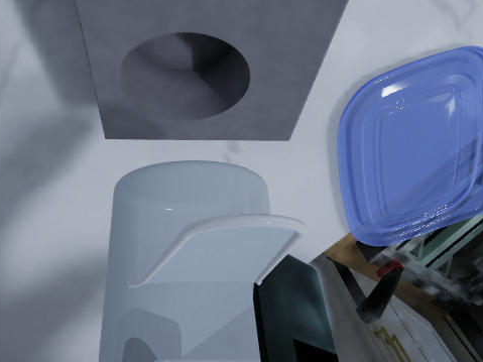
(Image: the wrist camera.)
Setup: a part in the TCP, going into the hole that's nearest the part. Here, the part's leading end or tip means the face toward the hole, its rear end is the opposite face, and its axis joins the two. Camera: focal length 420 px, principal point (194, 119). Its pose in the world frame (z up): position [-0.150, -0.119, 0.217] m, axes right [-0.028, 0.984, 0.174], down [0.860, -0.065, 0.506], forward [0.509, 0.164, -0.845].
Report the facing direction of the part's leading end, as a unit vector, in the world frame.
[-0.54, 0.11, -0.84]
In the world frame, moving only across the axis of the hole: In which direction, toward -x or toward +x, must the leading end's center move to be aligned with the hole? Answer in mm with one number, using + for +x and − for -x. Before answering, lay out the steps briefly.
Move to the right ≈ -1.6 mm, along [-0.03, 0.99, 0.15]
Move further from the camera ≈ 1.5 mm, along [0.92, 0.09, -0.39]
x: -1.6 × -0.03 + 1.5 × 0.92 = 1.4 mm
Answer: 1.4
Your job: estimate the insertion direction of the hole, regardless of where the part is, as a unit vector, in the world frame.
[-0.40, 0.13, -0.91]
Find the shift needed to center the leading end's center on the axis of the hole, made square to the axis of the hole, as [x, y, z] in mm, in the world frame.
[1.4, -1.4, -0.8]
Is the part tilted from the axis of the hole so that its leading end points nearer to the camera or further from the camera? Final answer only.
nearer
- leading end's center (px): (190, 184)
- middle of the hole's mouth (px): (184, 82)
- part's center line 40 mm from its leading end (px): (192, 333)
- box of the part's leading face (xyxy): [116, 157, 264, 204]
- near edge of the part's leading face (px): (190, 157)
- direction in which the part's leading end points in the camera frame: [-0.02, -0.89, 0.45]
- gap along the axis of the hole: 42.2 mm
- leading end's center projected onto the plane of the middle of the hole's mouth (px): (188, 79)
